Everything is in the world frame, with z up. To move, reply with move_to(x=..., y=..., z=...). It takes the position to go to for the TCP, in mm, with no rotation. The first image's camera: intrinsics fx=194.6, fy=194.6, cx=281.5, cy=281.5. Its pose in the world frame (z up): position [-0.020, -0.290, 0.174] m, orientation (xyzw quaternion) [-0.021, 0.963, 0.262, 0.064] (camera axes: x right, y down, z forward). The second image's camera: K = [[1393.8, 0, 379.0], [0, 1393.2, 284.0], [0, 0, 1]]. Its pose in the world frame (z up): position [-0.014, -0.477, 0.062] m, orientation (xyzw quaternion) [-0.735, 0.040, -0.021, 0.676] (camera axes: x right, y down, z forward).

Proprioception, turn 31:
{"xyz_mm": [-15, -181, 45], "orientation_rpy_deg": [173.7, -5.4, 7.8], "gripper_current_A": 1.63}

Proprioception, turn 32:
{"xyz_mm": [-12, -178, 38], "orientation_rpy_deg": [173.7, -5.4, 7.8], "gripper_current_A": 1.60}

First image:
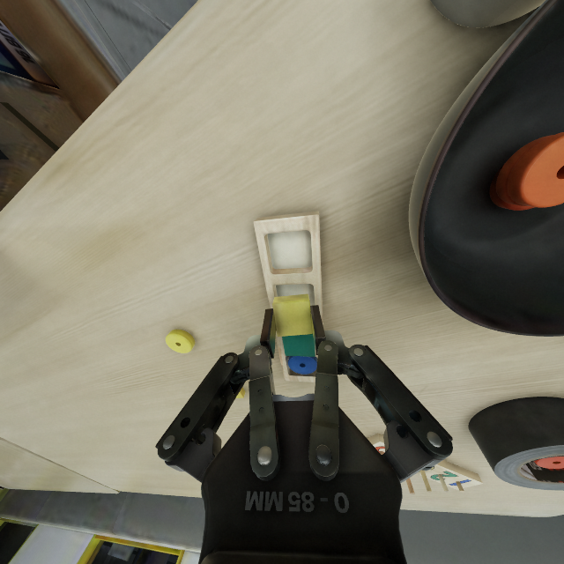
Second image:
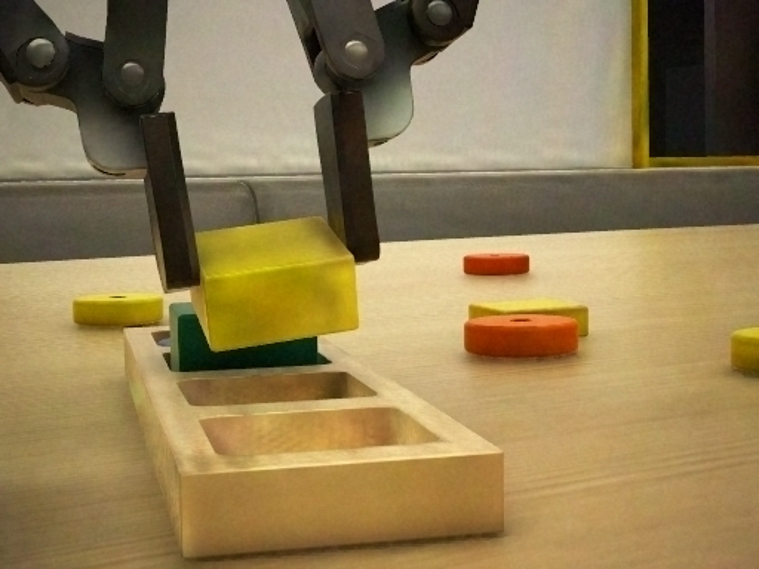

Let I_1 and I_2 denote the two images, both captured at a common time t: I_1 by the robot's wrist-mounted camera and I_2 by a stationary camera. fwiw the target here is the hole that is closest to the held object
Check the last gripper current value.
1.60 A

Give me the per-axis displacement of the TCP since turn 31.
[3, 3, -7]
